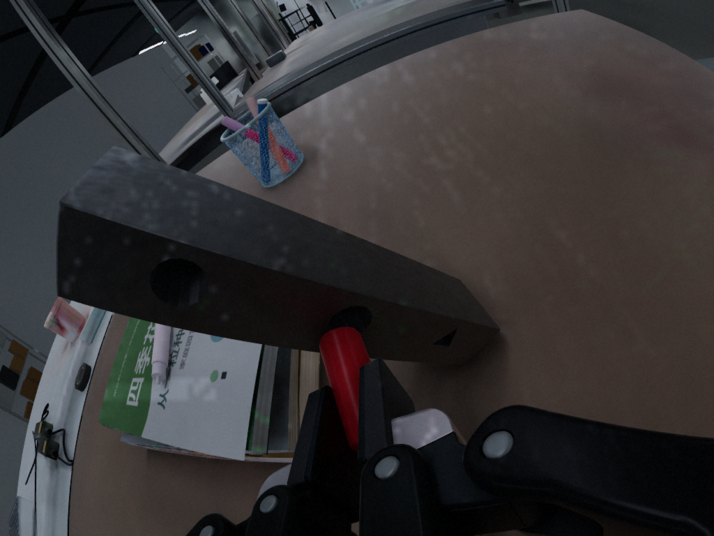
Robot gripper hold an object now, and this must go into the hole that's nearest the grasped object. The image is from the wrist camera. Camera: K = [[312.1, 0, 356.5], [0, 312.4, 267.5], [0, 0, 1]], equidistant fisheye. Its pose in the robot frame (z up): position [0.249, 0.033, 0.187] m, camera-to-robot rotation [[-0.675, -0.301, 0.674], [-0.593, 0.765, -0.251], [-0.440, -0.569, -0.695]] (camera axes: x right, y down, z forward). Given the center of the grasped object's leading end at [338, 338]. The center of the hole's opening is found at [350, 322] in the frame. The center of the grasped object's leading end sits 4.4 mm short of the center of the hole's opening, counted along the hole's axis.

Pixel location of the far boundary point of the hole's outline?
[355, 335]
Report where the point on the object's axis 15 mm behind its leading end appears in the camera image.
[350, 374]
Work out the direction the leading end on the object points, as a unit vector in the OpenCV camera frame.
[-0.29, -0.64, 0.71]
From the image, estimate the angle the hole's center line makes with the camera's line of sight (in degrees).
53
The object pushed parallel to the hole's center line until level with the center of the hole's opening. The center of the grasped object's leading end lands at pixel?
[335, 329]
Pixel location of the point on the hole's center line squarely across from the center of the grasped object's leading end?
[354, 332]
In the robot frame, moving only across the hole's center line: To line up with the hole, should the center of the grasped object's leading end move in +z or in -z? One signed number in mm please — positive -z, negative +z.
1.5
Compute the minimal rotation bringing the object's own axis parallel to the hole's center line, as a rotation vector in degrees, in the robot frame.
[0, 0, 3]
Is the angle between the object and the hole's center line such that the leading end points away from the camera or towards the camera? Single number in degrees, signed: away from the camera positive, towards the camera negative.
-1
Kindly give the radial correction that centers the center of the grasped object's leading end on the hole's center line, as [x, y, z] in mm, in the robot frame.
[-2.5, -5.0, -1.5]
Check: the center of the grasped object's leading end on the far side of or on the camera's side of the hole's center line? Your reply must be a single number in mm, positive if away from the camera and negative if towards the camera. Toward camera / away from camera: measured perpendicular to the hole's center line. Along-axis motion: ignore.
0.0
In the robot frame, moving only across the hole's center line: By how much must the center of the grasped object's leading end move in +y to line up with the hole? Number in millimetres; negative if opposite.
-5.0
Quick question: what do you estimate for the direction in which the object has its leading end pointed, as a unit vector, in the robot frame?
[0.87, -0.50, 0.00]
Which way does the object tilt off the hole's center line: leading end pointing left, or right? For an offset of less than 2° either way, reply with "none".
Right
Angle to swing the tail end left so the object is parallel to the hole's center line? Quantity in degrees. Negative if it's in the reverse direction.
-3
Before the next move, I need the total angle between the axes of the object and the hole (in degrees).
3
